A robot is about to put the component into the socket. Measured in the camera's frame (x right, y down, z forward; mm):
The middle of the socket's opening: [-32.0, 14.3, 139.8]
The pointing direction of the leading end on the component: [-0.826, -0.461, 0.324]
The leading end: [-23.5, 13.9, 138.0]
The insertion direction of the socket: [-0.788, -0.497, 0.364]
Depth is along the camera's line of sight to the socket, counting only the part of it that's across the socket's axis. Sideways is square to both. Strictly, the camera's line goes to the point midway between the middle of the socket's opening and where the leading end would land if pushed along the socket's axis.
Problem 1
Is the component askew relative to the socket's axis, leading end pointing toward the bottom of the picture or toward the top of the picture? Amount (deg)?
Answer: Down, 3°
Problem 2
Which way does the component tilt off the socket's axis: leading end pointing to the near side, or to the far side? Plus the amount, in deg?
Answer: Near side, 2°
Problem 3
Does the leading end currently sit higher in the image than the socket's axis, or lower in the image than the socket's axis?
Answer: Higher
